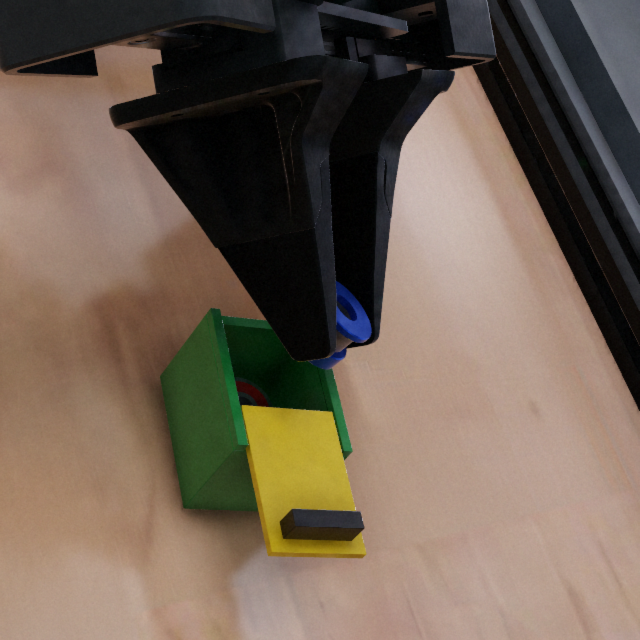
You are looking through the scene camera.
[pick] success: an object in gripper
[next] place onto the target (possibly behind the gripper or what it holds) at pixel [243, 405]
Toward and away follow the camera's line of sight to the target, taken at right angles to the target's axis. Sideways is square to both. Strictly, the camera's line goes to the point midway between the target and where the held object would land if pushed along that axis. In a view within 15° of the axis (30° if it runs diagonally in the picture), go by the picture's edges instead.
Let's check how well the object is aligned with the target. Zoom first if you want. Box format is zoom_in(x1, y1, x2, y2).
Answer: zoom_in(180, 250, 390, 460)
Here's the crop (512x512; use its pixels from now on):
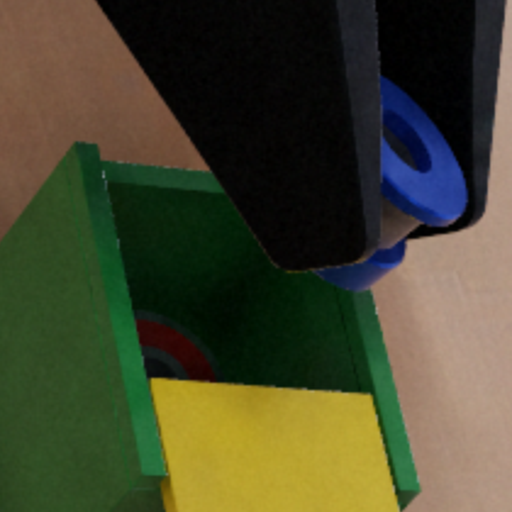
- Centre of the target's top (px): (155, 380)
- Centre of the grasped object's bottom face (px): (310, 216)
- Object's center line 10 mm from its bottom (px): (376, 162)
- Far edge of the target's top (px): (195, 332)
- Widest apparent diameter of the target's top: 169 px
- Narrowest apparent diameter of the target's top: 126 px
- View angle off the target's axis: 41°
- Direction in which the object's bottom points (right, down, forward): [-0.71, 0.58, 0.39]

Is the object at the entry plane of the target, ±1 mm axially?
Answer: No
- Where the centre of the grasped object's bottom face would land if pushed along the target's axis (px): (181, 369)
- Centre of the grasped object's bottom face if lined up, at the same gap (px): (283, 226)

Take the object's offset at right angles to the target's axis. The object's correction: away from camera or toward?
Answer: Toward the camera.

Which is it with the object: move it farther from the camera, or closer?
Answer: Move it closer to the camera, 3.8 mm.

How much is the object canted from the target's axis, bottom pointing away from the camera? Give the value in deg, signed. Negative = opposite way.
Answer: -21

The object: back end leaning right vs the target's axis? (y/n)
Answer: Yes
